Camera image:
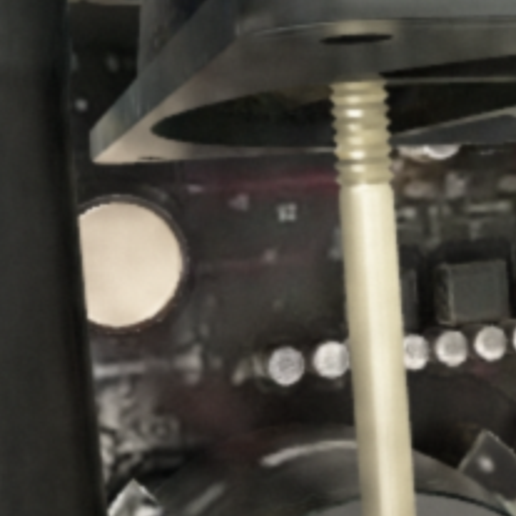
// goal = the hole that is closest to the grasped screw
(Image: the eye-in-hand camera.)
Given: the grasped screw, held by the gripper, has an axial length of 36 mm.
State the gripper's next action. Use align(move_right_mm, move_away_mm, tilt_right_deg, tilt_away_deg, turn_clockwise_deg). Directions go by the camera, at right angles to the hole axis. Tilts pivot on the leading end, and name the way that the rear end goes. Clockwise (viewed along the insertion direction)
align(0.1, -1.7, 0, -3, 0)
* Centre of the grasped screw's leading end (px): (357, 74)
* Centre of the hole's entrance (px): (355, 38)
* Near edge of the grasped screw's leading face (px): (357, 73)
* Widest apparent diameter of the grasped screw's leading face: 58 px
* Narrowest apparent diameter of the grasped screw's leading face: 2 px
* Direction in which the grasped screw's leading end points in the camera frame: [-0.07, -1.00, -0.04]
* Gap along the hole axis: 1.9 mm
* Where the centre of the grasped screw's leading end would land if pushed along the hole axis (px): (354, 41)
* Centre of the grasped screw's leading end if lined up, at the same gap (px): (358, 71)
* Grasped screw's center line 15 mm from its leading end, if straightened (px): (376, 328)
